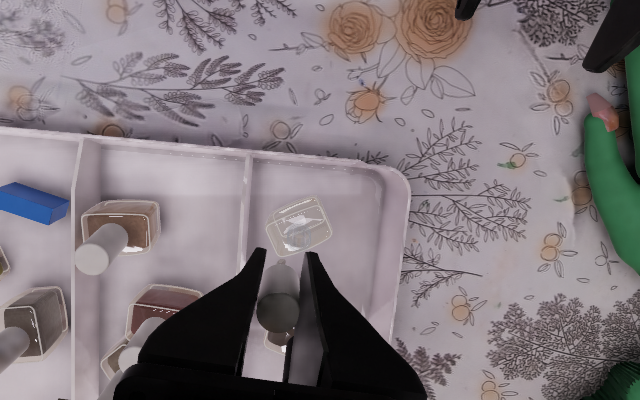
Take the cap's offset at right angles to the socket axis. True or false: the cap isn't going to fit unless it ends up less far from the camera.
True

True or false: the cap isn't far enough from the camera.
False

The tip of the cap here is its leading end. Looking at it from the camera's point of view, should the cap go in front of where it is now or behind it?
front

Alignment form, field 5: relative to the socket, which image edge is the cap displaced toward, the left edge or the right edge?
Left edge

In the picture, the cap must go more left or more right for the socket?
More right
